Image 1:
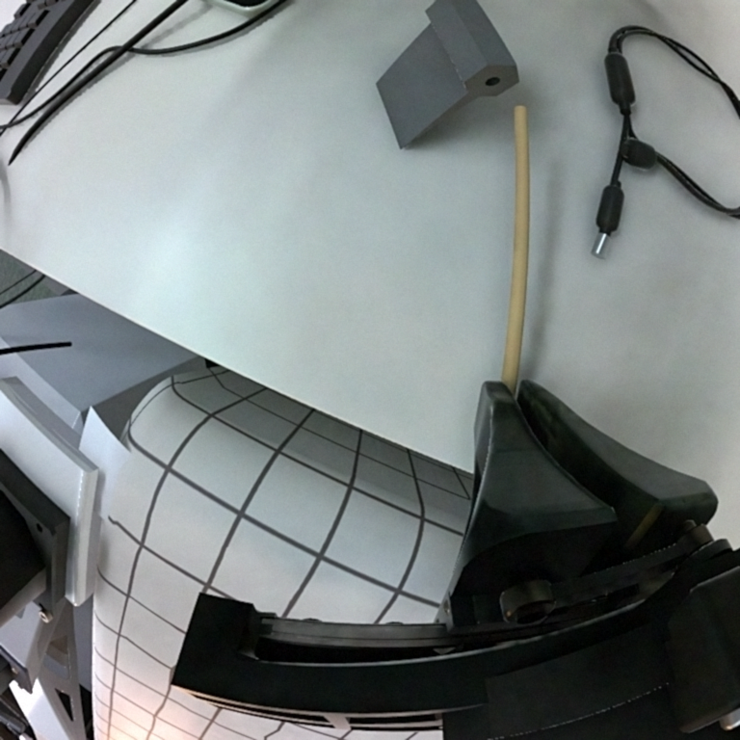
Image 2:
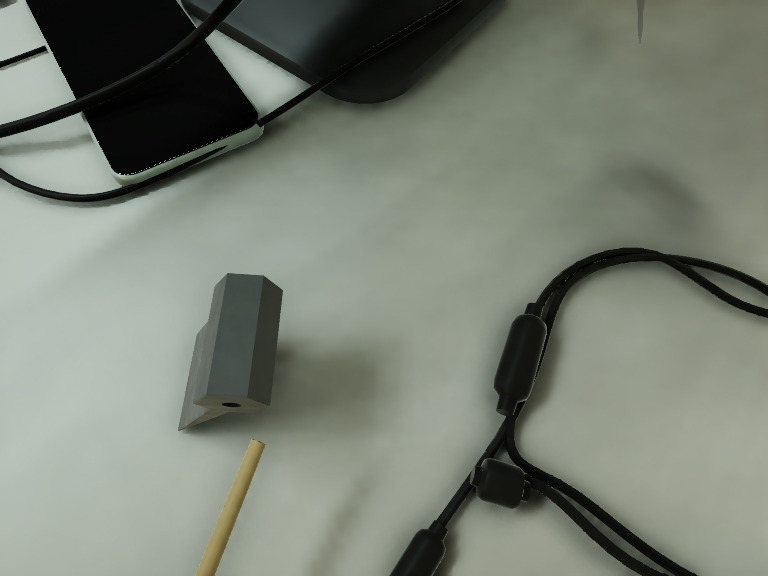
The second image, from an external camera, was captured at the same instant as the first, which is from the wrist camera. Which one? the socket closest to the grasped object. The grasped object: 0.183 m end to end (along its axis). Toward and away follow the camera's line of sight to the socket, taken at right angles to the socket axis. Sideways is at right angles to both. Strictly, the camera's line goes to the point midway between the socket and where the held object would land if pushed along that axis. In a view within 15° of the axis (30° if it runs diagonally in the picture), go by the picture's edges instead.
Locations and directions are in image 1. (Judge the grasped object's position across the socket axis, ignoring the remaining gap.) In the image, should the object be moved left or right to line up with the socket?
Left
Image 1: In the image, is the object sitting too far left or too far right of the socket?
Right
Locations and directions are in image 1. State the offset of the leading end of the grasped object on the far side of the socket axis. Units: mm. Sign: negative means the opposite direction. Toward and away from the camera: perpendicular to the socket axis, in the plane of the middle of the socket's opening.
+8
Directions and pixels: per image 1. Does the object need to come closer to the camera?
Yes.
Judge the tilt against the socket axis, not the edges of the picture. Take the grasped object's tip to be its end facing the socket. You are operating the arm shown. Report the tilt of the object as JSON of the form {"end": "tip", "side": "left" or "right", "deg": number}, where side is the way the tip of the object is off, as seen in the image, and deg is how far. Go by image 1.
{"end": "tip", "side": "right", "deg": 19}
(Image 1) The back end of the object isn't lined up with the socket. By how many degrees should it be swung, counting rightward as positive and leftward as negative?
+19°
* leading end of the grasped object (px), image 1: (520, 108)
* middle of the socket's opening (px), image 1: (492, 81)
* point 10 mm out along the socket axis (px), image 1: (504, 105)
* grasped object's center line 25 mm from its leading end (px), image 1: (522, 175)
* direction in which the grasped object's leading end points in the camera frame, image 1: [0.05, -0.97, -0.23]
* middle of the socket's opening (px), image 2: (231, 404)
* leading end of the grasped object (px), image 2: (258, 441)
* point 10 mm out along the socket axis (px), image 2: (226, 441)
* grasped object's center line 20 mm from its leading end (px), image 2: (228, 515)
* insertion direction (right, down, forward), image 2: [0.00, -0.89, 0.46]
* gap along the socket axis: 9 mm
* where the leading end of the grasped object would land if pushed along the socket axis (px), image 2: (262, 408)
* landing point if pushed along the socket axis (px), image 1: (510, 87)
